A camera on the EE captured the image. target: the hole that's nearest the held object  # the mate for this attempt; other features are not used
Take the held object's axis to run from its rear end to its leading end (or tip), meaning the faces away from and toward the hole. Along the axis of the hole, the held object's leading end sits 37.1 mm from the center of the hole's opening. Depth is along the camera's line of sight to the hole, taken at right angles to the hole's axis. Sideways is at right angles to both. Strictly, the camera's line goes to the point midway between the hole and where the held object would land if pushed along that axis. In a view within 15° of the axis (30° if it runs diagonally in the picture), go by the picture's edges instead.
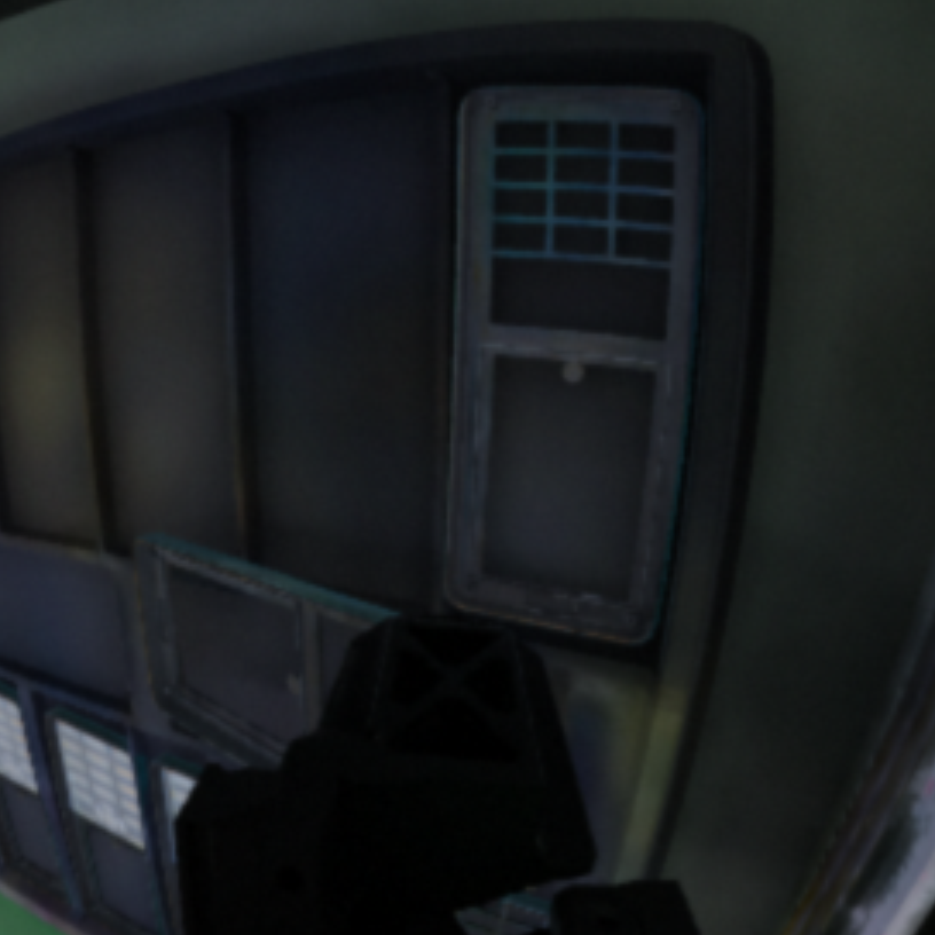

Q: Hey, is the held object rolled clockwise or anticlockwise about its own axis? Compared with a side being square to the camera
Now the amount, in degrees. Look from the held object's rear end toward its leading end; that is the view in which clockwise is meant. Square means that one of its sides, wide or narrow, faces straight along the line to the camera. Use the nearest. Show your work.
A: Across its leading end, its midline runs from x=298, y=576 to x=310, y=781
Square to the camera, that would run from x=258, y=581 to x=351, y=790
So it's rolled about 34° clockwise
=> clockwise, 34°
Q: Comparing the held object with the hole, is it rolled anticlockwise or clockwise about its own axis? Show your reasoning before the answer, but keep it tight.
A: Across its leading end, its midline runs from x=298, y=576 to x=310, y=781
Matched to the hole, that would run from x=301, y=577 to x=307, y=779
So it's rolled about 2° anticlockwise
=> anticlockwise
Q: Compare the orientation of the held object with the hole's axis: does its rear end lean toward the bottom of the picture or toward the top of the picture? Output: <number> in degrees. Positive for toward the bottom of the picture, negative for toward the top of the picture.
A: -13
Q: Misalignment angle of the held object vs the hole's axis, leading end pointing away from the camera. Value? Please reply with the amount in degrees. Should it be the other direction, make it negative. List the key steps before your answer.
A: If it were straight, the held object would be seen about 42° from end-on
It's seen about 55° from end-on
Its rear end leans 55 - 42 = 13° further from the camera, so its leading end points nearer to the camera
=> -13
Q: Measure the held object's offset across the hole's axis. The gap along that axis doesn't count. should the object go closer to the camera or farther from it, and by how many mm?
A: farther from the camera, 29.9 mm
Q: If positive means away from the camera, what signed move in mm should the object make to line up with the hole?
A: +29.9 mm
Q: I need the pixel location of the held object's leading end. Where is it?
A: x=304, y=686
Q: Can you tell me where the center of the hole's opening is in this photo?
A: x=333, y=706
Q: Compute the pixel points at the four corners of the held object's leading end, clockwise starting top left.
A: x=153, y=529, x=549, y=661, x=520, y=899, x=174, y=697
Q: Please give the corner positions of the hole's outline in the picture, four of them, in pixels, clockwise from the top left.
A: x=149, y=575, x=574, y=667, x=543, y=849, x=168, y=730
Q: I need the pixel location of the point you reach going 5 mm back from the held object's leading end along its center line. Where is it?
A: x=288, y=693
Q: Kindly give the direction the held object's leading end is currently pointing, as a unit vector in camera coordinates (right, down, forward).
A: [0.70, -0.30, 0.65]
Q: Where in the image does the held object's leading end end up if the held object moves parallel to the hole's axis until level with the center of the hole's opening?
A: x=374, y=629
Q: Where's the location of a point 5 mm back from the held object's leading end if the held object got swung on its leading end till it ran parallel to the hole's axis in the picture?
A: x=293, y=695
